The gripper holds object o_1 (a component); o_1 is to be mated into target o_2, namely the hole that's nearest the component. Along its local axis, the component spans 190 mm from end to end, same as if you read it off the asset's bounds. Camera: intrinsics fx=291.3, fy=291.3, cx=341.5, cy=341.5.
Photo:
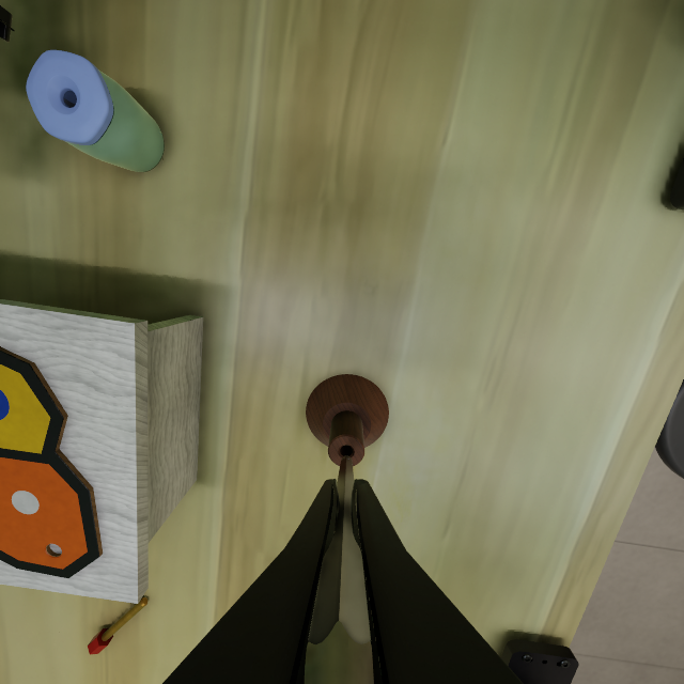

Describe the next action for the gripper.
Tilt the component's back end 27.7° farther from the camera, pivoting on its leading end. Shift the component 2.9 mm closer to the camera. Then slide it straight in.
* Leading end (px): (346, 460)
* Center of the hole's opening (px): (346, 451)
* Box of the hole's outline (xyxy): [338, 445, 353, 458]
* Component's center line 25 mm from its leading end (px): (346, 465)
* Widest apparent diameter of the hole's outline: 15 px
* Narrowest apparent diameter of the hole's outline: 13 px
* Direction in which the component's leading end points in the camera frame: [0.02, 0.27, 0.96]
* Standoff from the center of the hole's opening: 5.6 mm
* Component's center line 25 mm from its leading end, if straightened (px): (346, 485)
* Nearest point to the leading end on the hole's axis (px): (346, 456)
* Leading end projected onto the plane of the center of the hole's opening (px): (346, 455)
